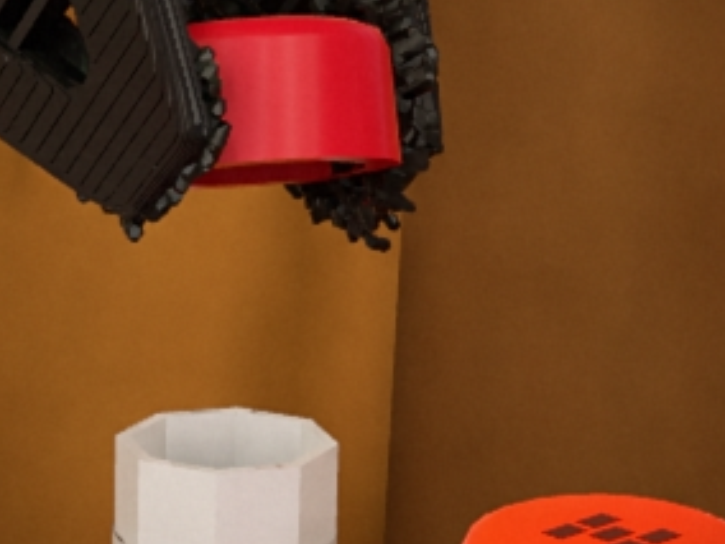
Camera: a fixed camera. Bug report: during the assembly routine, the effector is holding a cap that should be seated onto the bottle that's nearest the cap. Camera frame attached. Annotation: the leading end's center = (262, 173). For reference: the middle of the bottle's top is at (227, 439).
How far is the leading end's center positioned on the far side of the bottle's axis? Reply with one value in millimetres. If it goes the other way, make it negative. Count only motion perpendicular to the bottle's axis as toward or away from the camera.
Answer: -5.5

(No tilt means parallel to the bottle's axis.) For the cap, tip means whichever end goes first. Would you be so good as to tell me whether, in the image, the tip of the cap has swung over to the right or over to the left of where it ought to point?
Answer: It has swung 5.6° over to the right.

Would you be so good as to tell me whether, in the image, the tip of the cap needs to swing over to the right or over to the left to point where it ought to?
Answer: It needs to swing 5.6° over to the left.

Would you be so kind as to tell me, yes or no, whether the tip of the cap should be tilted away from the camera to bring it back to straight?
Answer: Yes

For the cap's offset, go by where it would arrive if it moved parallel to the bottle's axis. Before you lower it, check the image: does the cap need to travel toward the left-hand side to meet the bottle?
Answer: Yes

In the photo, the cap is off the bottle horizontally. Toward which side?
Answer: The right side
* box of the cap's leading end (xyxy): [121, 156, 401, 189]
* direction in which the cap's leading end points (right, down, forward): [0.08, 1.00, -0.05]
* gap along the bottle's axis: 31.1 mm
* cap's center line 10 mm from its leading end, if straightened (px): (264, 80)
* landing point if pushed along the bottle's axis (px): (255, 455)
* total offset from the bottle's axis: 6.3 mm
